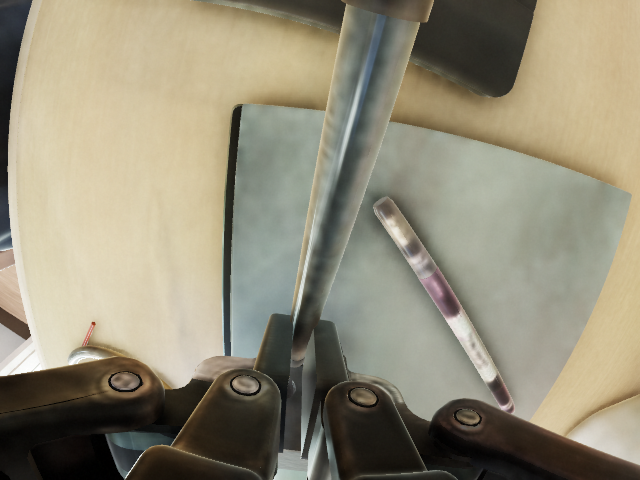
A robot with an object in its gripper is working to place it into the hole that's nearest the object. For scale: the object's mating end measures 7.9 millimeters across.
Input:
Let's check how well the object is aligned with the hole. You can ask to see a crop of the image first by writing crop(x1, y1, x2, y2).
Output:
crop(200, 270, 370, 440)
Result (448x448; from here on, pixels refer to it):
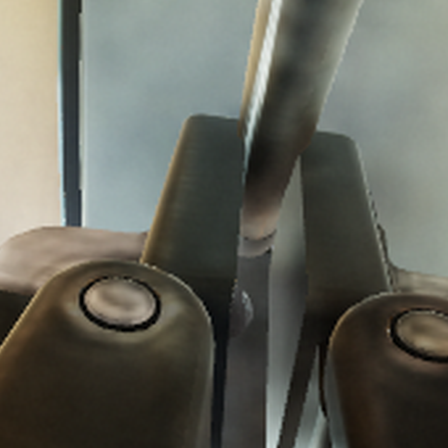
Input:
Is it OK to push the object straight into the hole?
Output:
Not yet. Tilt the object's tail end 4° left and 18° away from the camera, pivoting on its leading end. Shift the object 0.0055 m left and 0.0026 m towards the camera. Then slide it straight in.
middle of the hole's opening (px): [219, 311]
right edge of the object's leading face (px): [275, 230]
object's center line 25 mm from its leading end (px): [263, 174]
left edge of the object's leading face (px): [220, 234]
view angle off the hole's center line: 28°
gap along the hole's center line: 0.0187 m
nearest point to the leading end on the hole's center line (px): [211, 250]
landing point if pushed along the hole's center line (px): [252, 294]
